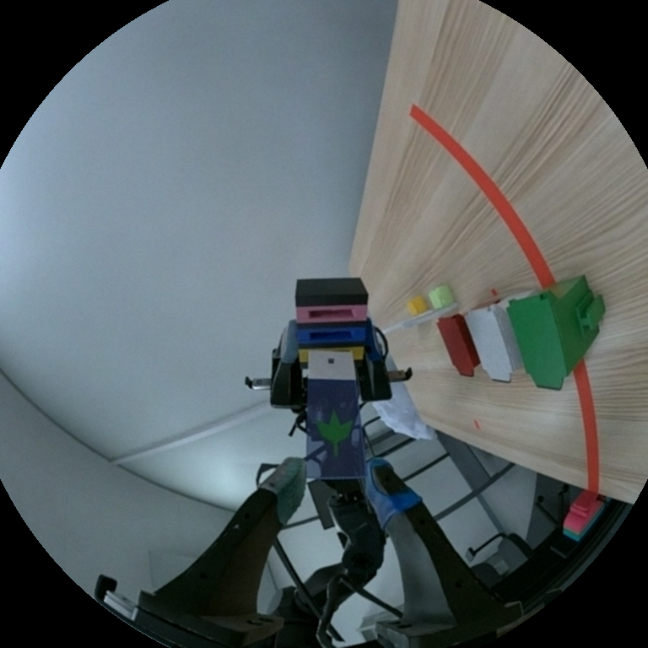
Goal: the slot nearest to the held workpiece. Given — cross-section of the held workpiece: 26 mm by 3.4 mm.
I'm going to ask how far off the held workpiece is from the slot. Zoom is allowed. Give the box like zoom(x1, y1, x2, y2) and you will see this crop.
zoom(210, 280, 430, 500)
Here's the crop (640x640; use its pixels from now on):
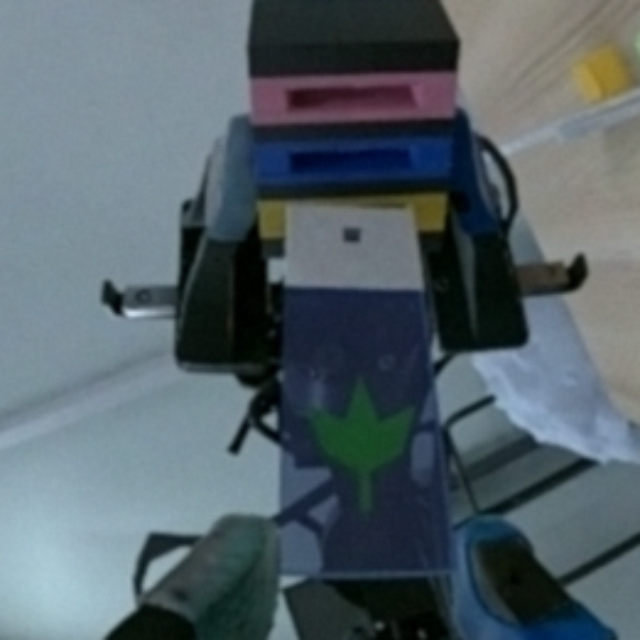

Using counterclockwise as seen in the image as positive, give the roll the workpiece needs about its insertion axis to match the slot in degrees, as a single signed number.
4

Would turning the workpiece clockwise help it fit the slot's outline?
No.

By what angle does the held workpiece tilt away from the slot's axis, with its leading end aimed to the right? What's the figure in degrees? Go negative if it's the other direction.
2

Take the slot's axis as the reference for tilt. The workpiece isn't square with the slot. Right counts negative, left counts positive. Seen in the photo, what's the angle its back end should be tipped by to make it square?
-2°

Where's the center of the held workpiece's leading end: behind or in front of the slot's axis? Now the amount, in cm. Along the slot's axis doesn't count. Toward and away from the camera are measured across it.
0.26 cm behind

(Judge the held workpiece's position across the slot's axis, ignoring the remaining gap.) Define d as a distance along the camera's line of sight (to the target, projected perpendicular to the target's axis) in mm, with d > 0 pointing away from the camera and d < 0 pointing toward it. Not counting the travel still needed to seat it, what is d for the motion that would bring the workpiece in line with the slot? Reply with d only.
-2.6

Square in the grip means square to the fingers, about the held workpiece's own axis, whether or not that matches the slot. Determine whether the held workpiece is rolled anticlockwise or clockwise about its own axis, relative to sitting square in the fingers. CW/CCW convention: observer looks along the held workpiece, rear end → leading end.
clockwise

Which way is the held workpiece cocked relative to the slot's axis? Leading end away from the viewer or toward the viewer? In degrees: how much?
5 degrees toward

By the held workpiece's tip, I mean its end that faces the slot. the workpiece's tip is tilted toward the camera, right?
yes
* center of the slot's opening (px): (354, 160)
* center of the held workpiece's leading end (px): (350, 211)
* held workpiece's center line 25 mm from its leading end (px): (355, 306)
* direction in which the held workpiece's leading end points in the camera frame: [-0.02, -0.61, 0.79]
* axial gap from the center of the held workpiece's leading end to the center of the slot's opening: 1.45 cm
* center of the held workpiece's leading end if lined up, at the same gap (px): (359, 200)
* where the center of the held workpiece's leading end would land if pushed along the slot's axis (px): (345, 171)
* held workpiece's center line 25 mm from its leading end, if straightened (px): (359, 297)
